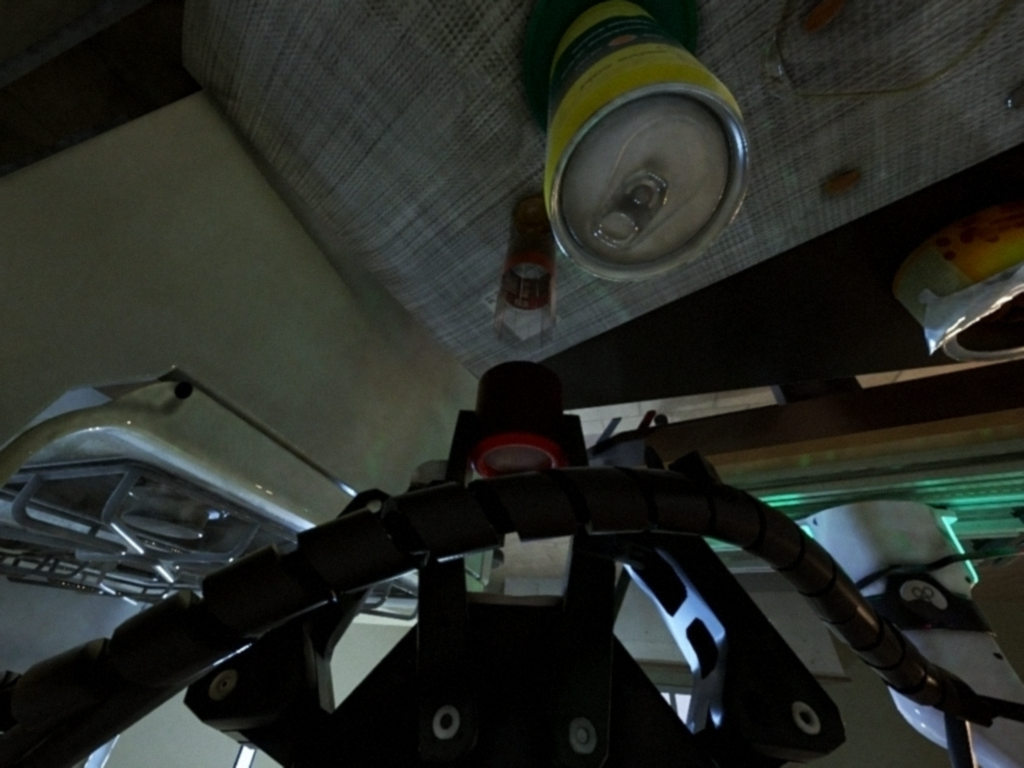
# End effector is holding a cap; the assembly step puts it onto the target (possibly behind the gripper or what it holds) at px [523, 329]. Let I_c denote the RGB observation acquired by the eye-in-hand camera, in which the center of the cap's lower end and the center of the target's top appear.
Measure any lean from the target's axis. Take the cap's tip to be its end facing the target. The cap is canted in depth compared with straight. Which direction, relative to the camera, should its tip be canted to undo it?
Toward the camera
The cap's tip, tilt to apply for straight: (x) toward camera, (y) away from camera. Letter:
x
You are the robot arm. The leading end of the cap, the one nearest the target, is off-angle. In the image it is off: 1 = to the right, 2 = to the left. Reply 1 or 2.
2
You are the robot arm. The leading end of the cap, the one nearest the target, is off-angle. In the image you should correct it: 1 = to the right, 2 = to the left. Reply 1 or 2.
1
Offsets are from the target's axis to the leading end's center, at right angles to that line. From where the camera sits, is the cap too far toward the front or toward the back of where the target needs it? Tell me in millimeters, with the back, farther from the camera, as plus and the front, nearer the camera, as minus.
+2 mm
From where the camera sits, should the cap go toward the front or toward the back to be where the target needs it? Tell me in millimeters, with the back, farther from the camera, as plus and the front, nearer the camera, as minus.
-2 mm
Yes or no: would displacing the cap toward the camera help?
Yes
